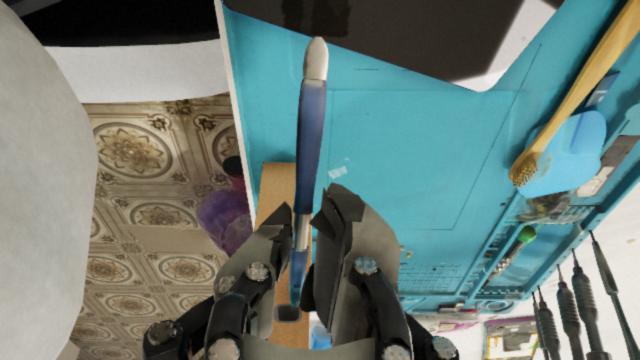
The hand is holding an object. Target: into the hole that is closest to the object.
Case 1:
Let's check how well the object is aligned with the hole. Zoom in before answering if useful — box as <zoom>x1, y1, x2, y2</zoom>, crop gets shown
<zoom>240, 250, 340, 350</zoom>
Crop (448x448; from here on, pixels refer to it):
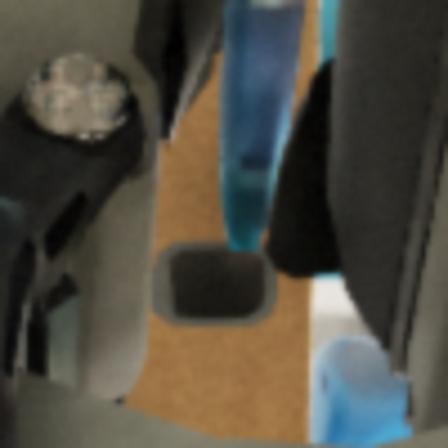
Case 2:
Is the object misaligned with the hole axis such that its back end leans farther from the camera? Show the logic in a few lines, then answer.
If it were straight, the object would be seen about 24° from end-on
It's seen about 32° from end-on
Its back end leans 32 - 24 = 8° farther from the camera, so its leading end points closer to the camera
Final answer: Yes
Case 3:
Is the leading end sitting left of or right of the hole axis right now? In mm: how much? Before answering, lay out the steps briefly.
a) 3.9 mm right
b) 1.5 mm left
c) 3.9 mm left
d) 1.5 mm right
Leading end at (244, 246), hole at (214, 283)
Gap along the axis ≈ 7.3 mm
Pushed straight in, it lands at (245, 271)
Its miss has a component of 31.3 px right
Scale that way ≈ 8.05 px/mm
Offset = 31.3 / 8.05 = 3.9 mm
Final answer: a
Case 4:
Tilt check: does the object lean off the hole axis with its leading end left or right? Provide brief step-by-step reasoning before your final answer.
Leading end at (244, 246)
30 mm back along its center line: (257, 97)
If it were straight, that would be at (238, 129)
The difference has a component of 21.3 px right
At about 9.07 px/mm, that's 21.3 / 9.07 = 2.3 mm
Its back end leans asin(2.3 / 30) = 4° that way, so its leading end points left
Final answer: Left
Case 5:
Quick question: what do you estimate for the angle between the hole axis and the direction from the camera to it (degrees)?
23
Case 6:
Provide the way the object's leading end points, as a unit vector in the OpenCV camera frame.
[-0.09, 0.75, 0.65]
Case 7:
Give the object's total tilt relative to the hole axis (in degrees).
9
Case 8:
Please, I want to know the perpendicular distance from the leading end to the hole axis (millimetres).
4.0
